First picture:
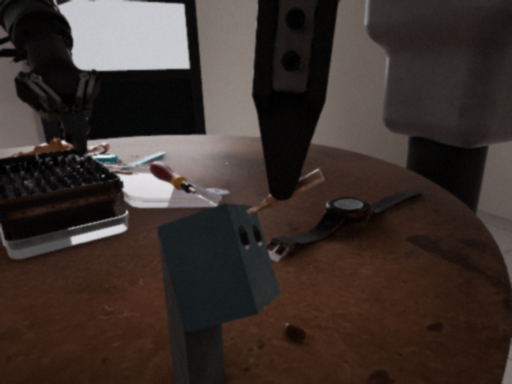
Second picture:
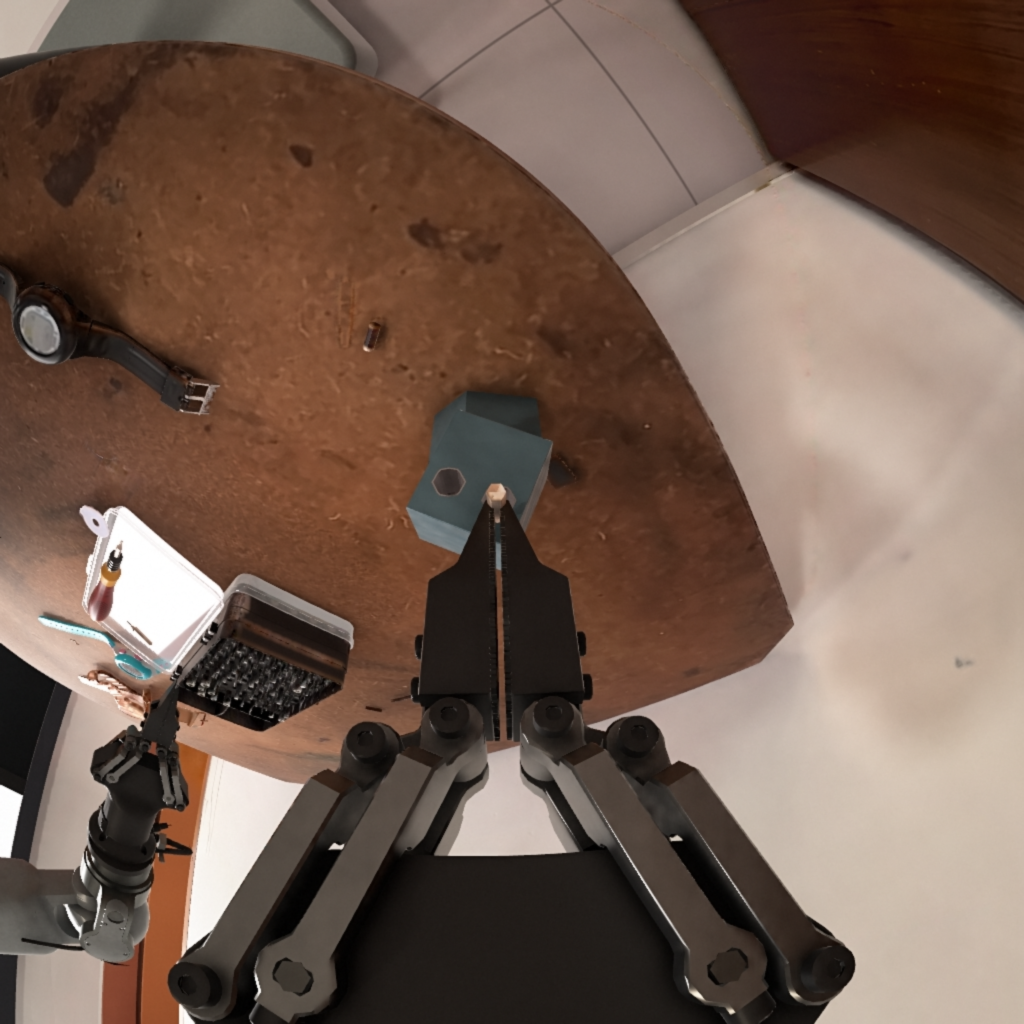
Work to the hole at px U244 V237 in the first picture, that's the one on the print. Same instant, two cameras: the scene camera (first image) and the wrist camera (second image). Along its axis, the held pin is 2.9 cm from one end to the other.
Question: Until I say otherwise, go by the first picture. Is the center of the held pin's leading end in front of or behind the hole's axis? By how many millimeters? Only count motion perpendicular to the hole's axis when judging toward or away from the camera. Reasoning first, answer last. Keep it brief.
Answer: The first picture: leading end at (247, 213), hole at (244, 237)
The second picture: leading end at (497, 518), hole at (498, 500)
Let g be the gap along the axis, d the offset away from the first picture's camera, and s the offset downward in the first picture
s ≈ -7.4 mm
In the first picture it looks 3.6 mm out along the axis: 0.95 g + 0.32 d + 0.01 s = 3.6
In the second picture it looks -0.5 mm across the axis (right is positive): -0.94 d + 0.33 s = -0.5
Solving: g = 4.6 mm, d = -2.1 mm
=> in front, 2.1 mm

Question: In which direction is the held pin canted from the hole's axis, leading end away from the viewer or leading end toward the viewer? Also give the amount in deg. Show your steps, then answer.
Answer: If it were straight, the held pin would be seen about 73° from end-on
It's seen about 70° from end-on
Its back end leans 73 - 70 = 3° toward the viewer, so its leading end points away from the viewer
=> away, 3 deg

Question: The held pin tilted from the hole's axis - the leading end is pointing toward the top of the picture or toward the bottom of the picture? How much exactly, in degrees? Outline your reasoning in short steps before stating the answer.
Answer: Leading end at (247, 213)
20 mm back along its center line: (298, 186)
If it were straight, that would be at (302, 195)
The difference has a component of 9.4 px toward the top of the picture
At about 3.02 px/mm, that's 9.4 / 3.02 = 3.1 mm
Its back end leans asin(3.1 / 20) = 9° that way, so its leading end points toward the bottom of the picture
=> down, 9 deg
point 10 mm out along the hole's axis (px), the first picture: (270, 229)
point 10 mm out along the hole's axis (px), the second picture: (498, 485)
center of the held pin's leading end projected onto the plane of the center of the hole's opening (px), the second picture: (497, 524)
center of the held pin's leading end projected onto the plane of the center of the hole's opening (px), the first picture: (235, 217)

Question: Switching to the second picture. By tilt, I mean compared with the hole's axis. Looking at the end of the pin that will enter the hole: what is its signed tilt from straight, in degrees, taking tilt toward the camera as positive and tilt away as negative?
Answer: -9°

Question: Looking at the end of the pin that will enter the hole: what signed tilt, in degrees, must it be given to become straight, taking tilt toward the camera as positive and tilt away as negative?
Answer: 9°
